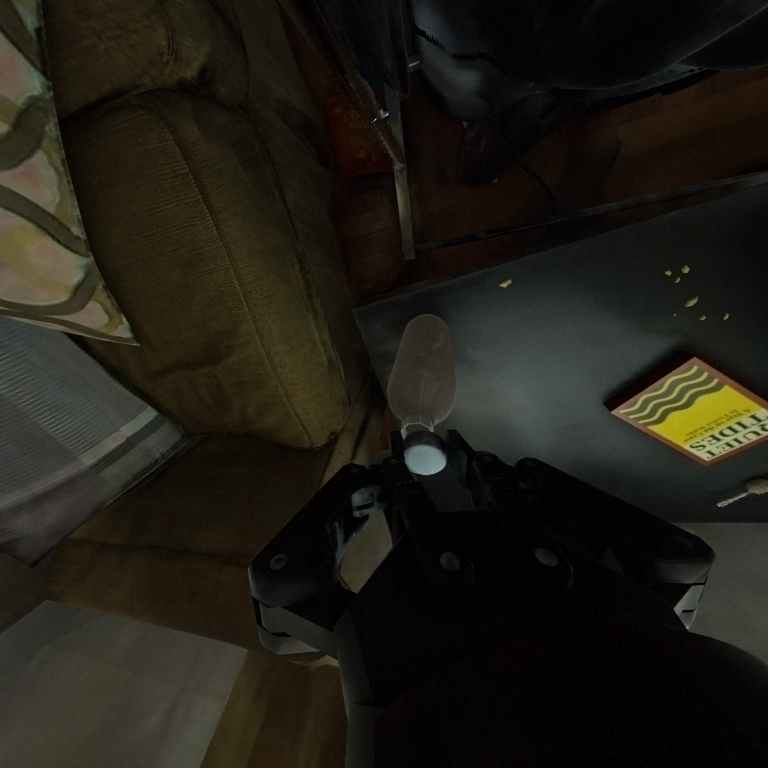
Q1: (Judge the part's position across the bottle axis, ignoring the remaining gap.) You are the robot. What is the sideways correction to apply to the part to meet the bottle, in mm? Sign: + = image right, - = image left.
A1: -5.4 mm
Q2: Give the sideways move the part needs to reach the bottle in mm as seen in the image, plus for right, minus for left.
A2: -5.4 mm
